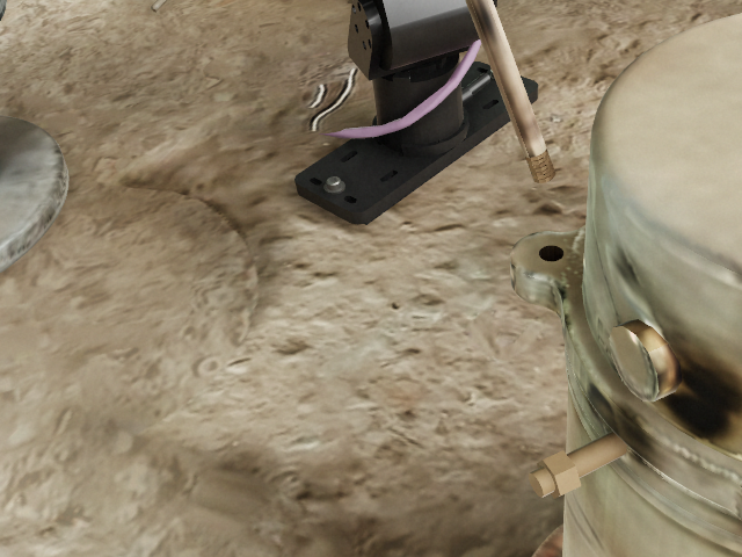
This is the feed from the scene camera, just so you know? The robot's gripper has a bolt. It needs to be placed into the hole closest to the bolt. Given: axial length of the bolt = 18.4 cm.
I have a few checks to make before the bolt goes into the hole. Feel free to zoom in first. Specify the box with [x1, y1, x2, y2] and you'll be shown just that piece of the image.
[410, 80, 680, 350]
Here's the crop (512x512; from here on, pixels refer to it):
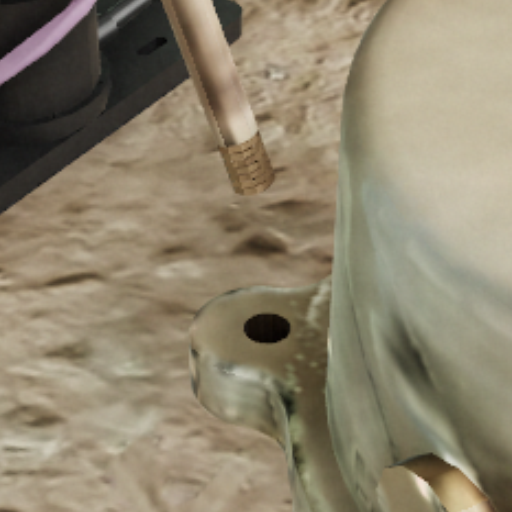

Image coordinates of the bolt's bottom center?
(255, 185)

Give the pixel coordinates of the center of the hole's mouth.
(267, 328)

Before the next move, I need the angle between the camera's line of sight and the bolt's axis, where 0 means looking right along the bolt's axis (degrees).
61.2 degrees

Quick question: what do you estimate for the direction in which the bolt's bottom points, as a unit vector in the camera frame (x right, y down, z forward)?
[0.40, 0.77, 0.50]

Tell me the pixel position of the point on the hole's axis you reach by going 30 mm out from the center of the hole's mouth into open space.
(269, 133)

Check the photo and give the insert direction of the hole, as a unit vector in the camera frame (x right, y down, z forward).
[0.12, 0.74, 0.66]

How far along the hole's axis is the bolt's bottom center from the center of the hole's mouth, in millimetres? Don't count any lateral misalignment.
21.9 mm

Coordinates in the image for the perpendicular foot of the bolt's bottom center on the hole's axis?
(268, 189)

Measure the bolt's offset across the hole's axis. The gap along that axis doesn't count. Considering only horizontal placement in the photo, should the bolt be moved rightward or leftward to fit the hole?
It should be moved rightward.

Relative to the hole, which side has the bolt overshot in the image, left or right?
Left

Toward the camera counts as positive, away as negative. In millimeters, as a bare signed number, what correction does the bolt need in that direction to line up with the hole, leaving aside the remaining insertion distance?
0.8

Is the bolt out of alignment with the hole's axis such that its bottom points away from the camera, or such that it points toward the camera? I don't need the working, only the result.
Toward

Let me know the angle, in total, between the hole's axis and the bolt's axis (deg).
18.8 degrees
